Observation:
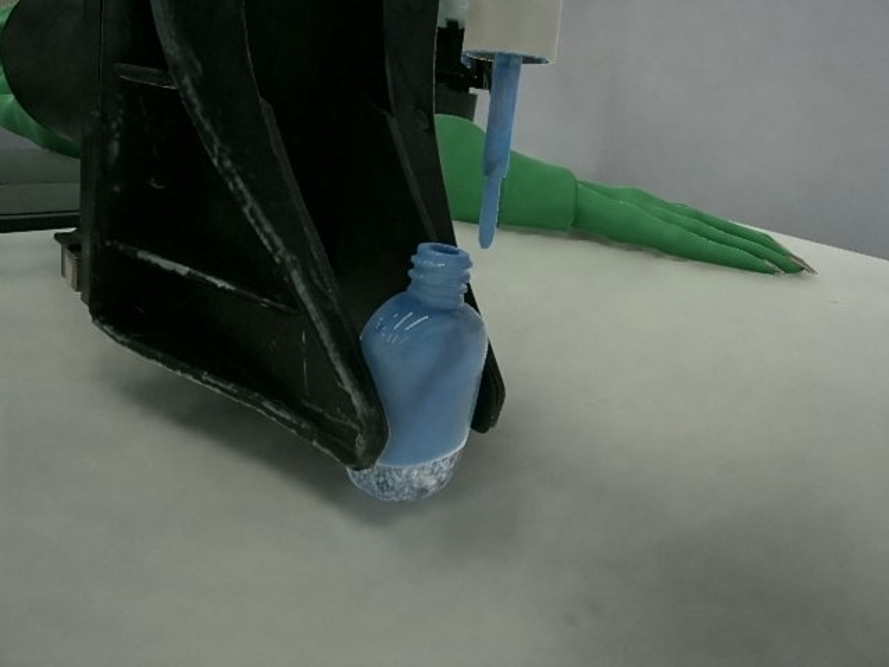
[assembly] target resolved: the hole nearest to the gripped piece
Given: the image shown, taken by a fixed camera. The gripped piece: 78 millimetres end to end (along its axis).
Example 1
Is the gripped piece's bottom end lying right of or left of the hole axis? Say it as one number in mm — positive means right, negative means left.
7.8
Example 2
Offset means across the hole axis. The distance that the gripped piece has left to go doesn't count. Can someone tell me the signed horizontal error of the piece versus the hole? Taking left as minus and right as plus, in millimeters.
+7.8 mm
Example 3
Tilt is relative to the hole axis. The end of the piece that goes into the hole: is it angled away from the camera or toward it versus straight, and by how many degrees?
Toward the camera, 4°
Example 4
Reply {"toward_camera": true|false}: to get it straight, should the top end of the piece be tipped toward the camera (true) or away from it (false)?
{"toward_camera": true}
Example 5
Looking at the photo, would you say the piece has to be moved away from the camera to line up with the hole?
Yes
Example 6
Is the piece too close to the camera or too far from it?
Too close
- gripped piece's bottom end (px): (484, 248)
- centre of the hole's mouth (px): (444, 249)
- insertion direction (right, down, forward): [-0.18, 0.92, 0.34]
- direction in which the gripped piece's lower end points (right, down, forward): [-0.11, 0.96, 0.28]
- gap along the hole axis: 3.3 mm
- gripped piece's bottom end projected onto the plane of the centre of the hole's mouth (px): (481, 264)
